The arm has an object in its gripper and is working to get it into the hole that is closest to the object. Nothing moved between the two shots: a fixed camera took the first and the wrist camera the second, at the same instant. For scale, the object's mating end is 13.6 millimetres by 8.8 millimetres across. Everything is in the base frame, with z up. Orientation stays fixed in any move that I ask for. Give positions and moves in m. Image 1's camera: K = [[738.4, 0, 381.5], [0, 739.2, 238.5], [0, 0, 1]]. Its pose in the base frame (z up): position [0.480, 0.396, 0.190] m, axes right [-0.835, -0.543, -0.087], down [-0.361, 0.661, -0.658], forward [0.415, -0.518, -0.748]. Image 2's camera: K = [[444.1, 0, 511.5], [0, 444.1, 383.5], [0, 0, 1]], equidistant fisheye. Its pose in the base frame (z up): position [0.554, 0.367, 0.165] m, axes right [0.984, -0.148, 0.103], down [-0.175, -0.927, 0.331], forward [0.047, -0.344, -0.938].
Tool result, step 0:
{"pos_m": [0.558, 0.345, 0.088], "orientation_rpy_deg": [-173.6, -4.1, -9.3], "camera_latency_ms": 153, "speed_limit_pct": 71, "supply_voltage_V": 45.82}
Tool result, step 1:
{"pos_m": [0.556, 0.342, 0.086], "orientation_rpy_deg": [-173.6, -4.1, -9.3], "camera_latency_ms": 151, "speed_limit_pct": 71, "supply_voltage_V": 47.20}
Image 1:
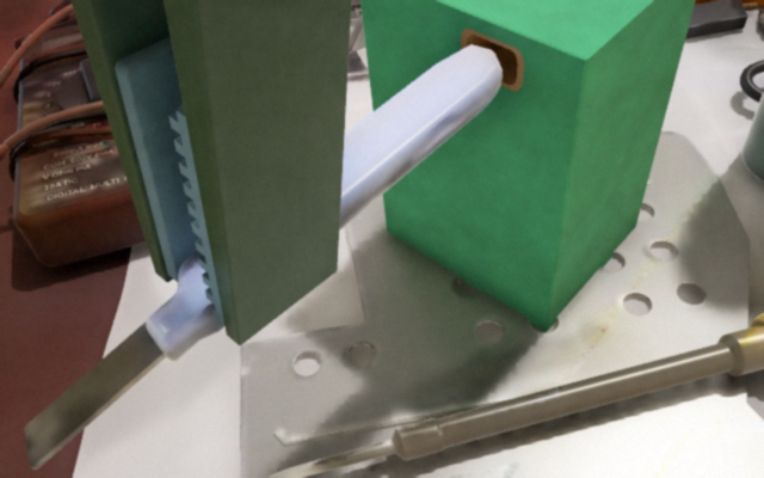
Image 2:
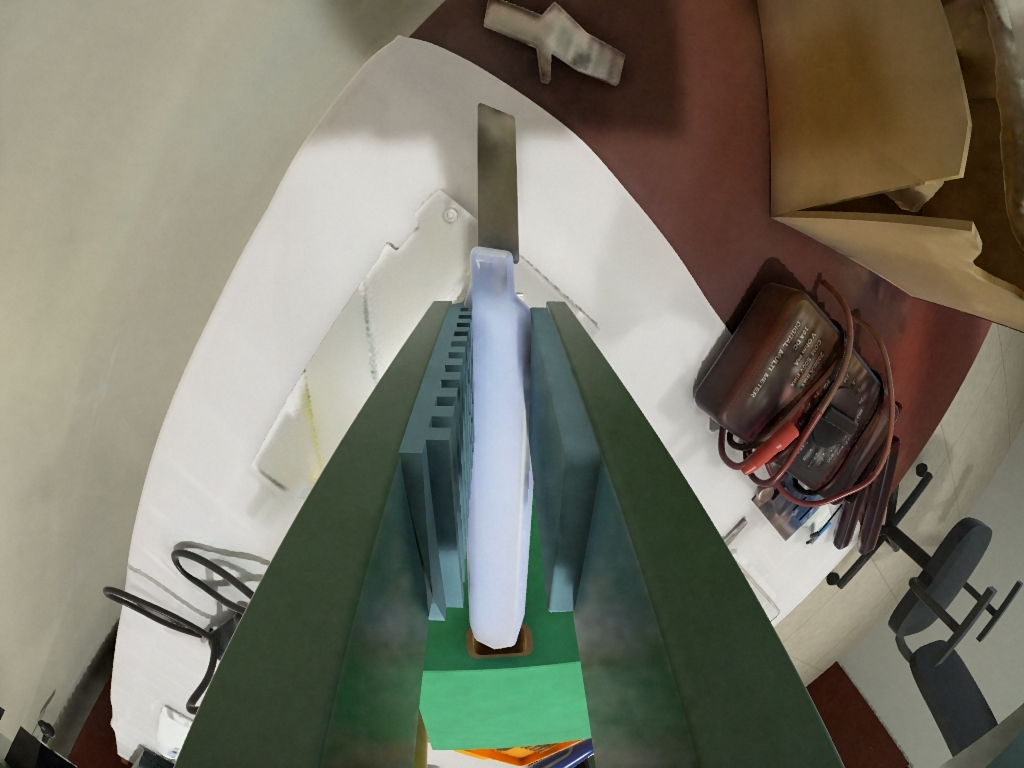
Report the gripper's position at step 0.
[0.558, 0.345, 0.088]
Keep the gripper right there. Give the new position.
[0.556, 0.342, 0.086]
